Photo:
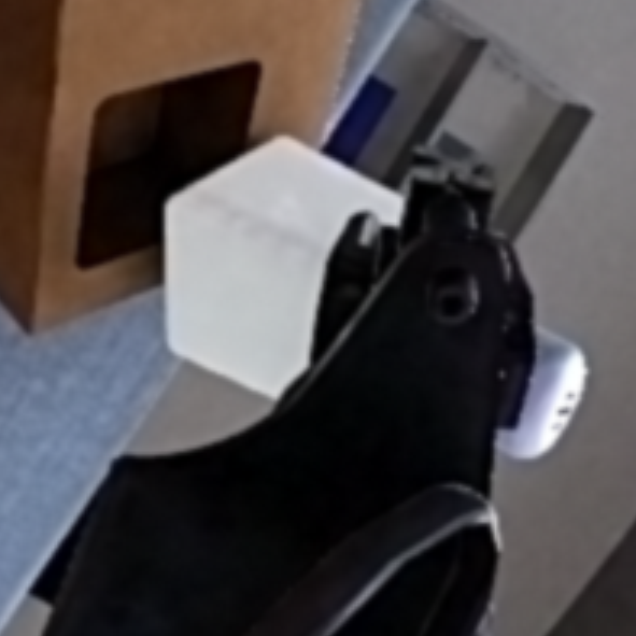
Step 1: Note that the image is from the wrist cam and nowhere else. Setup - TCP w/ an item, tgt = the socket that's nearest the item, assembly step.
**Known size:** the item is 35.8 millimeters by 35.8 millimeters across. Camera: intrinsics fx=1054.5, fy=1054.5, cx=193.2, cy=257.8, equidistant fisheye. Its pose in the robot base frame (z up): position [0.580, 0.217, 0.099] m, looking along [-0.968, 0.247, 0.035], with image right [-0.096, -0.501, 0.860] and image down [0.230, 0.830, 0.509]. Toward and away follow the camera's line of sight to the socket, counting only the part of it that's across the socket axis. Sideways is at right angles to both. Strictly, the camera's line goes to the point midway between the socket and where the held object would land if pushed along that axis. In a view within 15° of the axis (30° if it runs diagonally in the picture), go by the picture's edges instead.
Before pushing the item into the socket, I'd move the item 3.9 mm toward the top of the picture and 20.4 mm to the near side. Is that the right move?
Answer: No. Tilt the item's tail end 12.9° toward the bottom of the picture, pivoting on its leading end. Turn it 3.6° clockwise, as seen from its tail end. Then make that move, and guide it straight in.
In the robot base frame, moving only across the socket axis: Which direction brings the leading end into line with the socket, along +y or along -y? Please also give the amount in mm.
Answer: 9.2 mm -y
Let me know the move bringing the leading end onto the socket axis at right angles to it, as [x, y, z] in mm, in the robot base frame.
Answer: [15.1, -9.2, -11.0]
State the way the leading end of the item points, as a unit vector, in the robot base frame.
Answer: [-0.56, 0.19, -0.81]
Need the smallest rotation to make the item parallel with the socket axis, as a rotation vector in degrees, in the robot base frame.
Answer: [-10, 2, 8]
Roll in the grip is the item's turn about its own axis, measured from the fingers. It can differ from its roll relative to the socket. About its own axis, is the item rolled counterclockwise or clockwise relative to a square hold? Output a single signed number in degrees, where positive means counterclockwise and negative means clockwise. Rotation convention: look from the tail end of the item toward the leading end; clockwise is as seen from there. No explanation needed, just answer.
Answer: 6.6
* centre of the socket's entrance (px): [169, 165]
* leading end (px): [221, 238]
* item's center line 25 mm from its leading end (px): [323, 289]
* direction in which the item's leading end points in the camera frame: [-0.74, -0.38, 0.56]
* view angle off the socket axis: 52.6°
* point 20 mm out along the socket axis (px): [238, 225]
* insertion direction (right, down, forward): [-0.61, -0.57, 0.54]
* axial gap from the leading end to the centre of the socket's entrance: 6.2 mm
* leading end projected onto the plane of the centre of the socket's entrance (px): [202, 221]
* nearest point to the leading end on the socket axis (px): [189, 183]
